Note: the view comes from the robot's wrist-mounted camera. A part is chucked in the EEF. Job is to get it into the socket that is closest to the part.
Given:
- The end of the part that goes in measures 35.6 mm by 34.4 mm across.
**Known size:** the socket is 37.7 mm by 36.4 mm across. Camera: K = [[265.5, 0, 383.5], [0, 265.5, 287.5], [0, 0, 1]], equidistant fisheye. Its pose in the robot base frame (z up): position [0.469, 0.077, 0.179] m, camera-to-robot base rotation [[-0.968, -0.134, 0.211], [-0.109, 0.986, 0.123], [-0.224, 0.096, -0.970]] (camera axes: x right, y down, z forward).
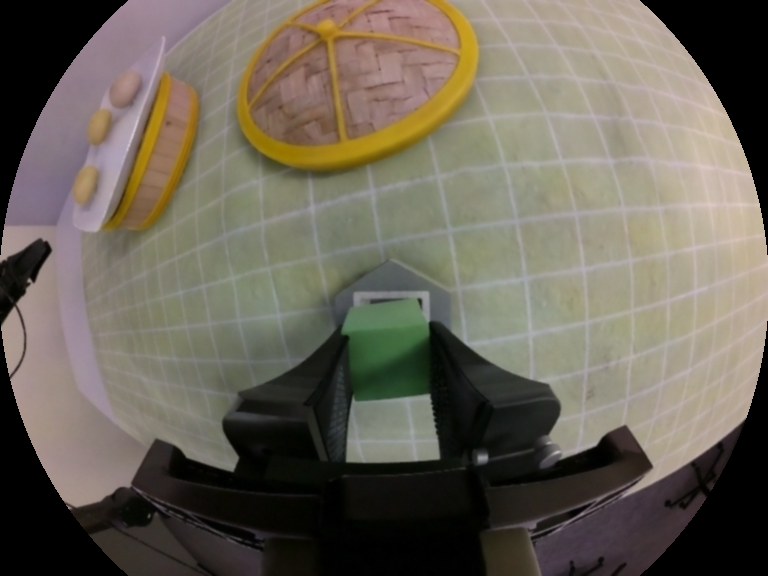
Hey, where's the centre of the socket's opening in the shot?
(391, 328)
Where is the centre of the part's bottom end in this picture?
(387, 332)
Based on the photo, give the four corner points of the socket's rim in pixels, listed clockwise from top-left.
(359, 298), (422, 297), (423, 358), (362, 356)
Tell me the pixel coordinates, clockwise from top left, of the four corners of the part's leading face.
(348, 306), (417, 297), (422, 356), (359, 364)
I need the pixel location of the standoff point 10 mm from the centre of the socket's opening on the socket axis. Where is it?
(387, 333)
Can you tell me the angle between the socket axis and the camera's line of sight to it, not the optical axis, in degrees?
18
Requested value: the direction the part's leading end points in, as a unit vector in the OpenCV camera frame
[-0.02, -0.23, 0.97]
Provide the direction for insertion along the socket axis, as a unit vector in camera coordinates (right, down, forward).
[0.22, -0.10, 0.97]
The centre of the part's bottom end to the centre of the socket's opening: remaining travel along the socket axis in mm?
16.3 mm
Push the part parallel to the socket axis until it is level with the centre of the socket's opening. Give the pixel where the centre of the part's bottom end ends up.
(393, 325)
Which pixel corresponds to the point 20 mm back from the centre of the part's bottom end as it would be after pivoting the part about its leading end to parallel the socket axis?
(377, 344)
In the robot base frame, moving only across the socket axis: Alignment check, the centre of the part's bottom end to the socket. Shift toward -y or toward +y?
+y
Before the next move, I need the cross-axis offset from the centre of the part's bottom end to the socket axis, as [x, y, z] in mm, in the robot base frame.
[0.9, 2.2, 0.0]
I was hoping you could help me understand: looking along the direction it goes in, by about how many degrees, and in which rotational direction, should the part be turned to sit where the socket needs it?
5° clockwise
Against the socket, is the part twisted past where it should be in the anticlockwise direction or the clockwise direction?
anticlockwise
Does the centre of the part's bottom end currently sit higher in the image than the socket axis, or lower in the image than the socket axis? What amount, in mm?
2.1 mm higher
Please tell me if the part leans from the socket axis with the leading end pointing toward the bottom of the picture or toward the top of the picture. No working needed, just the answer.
Up
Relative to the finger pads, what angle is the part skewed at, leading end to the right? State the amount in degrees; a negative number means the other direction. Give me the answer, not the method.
-1
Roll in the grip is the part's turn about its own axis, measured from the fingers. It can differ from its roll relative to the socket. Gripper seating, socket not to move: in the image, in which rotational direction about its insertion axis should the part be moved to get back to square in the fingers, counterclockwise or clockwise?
Clockwise
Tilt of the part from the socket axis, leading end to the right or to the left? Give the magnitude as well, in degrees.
14° left
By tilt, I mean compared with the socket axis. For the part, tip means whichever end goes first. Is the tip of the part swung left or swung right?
It's swung left.
